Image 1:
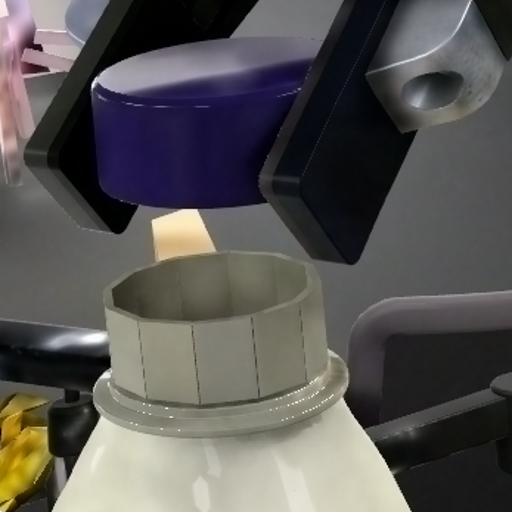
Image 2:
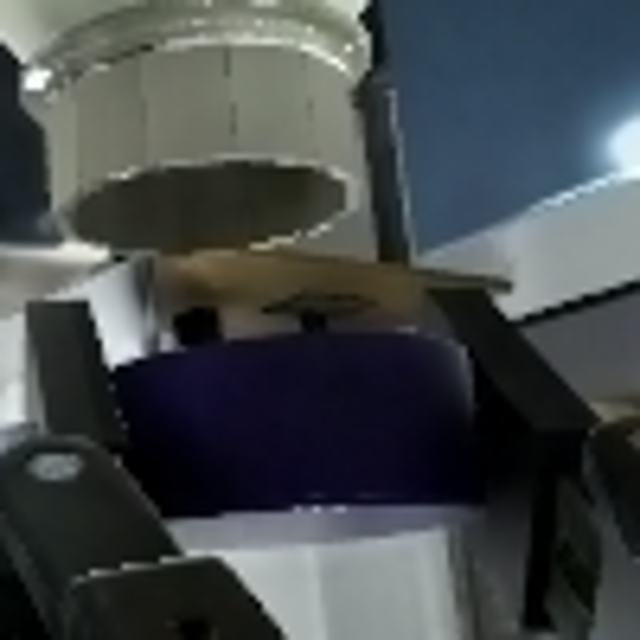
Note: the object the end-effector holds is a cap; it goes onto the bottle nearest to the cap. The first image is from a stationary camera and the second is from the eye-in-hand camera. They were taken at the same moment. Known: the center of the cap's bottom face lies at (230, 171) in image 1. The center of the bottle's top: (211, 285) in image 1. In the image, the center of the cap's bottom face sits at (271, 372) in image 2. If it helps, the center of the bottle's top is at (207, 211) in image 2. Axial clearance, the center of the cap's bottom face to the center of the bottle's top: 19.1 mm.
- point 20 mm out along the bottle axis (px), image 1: (198, 165)
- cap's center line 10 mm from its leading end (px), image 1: (223, 109)
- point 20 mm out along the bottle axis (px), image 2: (224, 384)
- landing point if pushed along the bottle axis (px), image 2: (253, 206)
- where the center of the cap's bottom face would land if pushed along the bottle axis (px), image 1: (241, 286)

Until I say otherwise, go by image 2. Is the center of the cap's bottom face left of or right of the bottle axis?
right

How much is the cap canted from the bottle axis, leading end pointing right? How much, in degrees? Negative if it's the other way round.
+0.2

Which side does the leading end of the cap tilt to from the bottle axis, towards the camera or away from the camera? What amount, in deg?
0.3 degrees towards
